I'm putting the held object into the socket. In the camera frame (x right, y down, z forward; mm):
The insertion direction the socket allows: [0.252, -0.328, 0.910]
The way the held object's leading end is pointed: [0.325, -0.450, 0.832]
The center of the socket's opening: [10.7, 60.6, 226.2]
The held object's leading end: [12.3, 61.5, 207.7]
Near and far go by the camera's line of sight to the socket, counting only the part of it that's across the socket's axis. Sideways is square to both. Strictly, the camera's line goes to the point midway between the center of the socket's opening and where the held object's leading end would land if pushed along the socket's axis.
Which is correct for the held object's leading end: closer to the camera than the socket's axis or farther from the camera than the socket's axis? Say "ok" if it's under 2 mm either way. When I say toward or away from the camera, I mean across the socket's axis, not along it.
closer
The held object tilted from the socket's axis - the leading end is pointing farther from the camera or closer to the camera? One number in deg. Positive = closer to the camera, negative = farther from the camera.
+9
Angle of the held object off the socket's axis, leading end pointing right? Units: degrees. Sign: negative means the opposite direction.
+2
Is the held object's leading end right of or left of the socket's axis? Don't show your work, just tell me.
right
